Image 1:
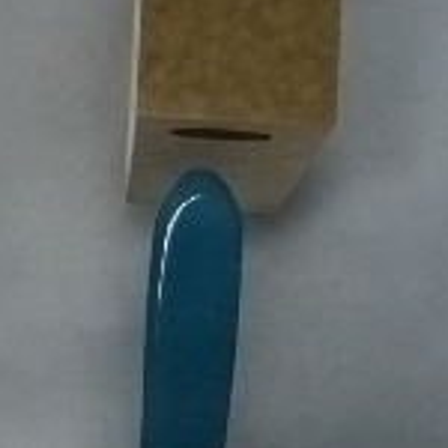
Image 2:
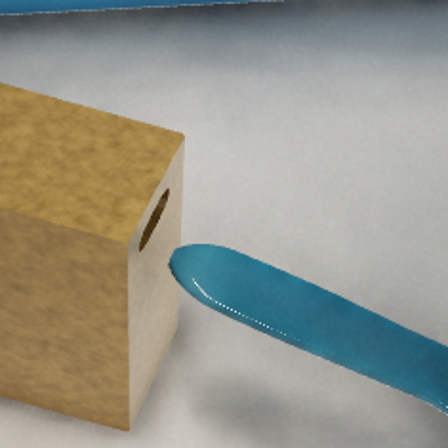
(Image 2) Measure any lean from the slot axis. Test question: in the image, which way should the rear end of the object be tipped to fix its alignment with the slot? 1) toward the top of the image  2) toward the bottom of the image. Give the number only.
1
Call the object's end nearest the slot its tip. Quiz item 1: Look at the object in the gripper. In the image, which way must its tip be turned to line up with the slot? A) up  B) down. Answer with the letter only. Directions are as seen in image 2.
B
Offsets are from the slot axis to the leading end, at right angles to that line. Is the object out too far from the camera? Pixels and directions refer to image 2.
Yes
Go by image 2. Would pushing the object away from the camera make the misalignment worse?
Yes
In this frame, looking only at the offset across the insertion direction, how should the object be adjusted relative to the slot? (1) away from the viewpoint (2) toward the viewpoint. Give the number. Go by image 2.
2
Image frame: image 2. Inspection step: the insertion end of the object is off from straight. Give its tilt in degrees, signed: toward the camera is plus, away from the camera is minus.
8.6°
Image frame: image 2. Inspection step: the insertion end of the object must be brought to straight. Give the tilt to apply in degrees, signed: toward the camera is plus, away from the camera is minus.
-8.6°
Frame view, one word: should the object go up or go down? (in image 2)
up
